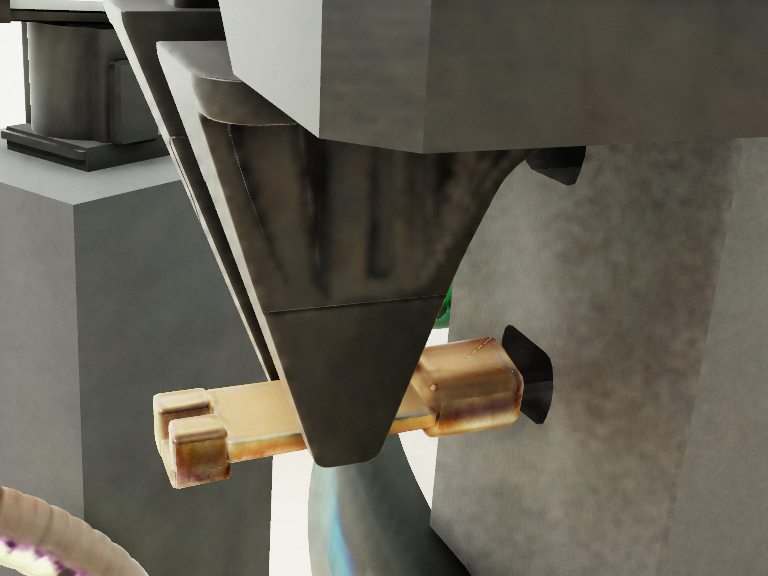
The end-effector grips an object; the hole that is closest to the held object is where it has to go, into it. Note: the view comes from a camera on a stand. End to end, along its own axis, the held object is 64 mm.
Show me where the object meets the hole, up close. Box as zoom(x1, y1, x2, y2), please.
zoom(230, 106, 700, 576)
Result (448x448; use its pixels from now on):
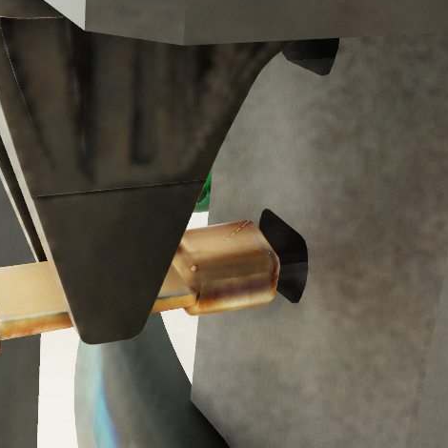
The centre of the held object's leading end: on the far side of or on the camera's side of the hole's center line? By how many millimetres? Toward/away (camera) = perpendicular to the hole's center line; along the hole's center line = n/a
0 mm
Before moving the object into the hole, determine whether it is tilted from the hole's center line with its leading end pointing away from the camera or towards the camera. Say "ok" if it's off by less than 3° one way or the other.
towards
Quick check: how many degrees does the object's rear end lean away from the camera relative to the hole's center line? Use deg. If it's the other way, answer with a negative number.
5
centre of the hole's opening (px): [281, 256]
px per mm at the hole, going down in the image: 5.2
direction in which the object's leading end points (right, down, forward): [0.93, -0.11, 0.34]
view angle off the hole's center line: 59°
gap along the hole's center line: 3 mm
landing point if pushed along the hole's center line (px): [281, 257]
